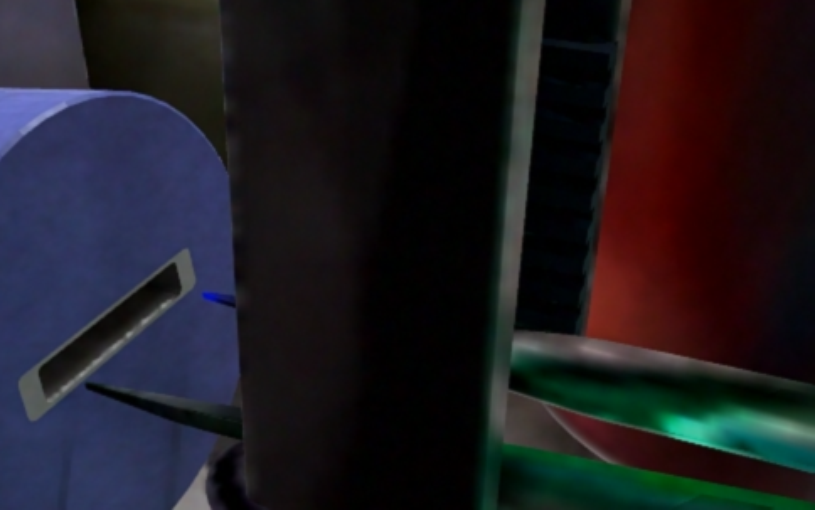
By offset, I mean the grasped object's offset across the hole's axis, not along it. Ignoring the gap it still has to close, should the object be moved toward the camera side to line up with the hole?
Yes
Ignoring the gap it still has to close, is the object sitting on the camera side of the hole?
No
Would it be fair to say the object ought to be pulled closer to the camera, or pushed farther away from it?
pulled
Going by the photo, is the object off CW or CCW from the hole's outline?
It's off 1.7° CW.
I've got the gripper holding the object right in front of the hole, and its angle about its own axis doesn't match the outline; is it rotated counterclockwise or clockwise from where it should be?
It's rotated 1.7° clockwise from where it should be.
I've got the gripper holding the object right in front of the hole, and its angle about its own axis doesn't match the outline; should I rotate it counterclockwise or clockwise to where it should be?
Rotate it 1.7° counterclockwise.
